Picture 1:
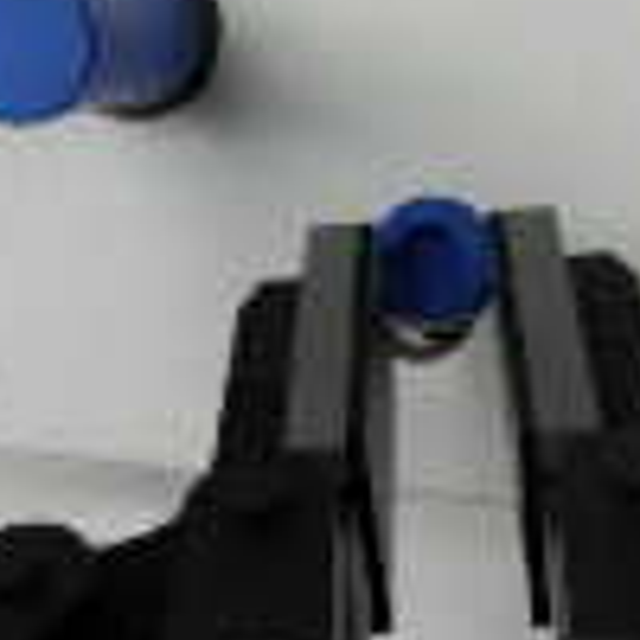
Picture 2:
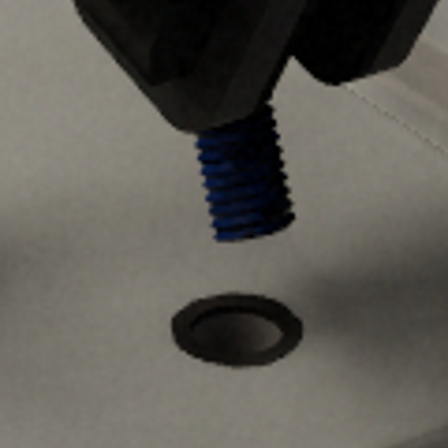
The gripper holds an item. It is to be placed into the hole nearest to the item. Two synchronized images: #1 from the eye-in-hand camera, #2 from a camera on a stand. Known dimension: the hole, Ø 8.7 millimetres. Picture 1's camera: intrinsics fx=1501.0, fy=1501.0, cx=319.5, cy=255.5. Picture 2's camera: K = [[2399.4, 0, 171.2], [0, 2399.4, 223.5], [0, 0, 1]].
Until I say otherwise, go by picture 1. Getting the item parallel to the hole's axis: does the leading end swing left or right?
Right
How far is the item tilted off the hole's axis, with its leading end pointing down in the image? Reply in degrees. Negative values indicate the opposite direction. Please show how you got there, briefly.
Leading end at (444, 310)
20 mm back along its center line: (436, 274)
If it were straight, that would be at (427, 349)
The difference has a component of 72.4 px up in the image
At about 9.44 px/mm, that's 72.4 / 9.44 = 7.7 mm
Its rear end leans asin(7.7 / 20) = 23° that way, so its leading end points down in the image
Final answer: 23
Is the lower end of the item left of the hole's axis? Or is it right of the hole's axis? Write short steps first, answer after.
Leading end at (444, 310), hole at (420, 312)
Gap along the axis ≈ 8.6 mm
Pushed straight in, it lands at (450, 295)
Its miss has a component of 30.0 px right
Scale that way ≈ 8.16 px/mm
Offset = 30.0 / 8.16 = 3.7 mm
Final answer: Right
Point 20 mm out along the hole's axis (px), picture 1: (401, 349)
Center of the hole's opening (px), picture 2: (236, 329)
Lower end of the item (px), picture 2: (254, 230)
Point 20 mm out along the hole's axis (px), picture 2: (238, 143)
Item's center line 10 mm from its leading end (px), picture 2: (234, 128)
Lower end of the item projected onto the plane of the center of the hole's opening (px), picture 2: (253, 307)
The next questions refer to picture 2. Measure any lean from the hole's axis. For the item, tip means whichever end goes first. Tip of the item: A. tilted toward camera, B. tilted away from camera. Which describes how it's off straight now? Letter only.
A
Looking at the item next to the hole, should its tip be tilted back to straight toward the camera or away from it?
Its tip should be tilted back away from the camera.
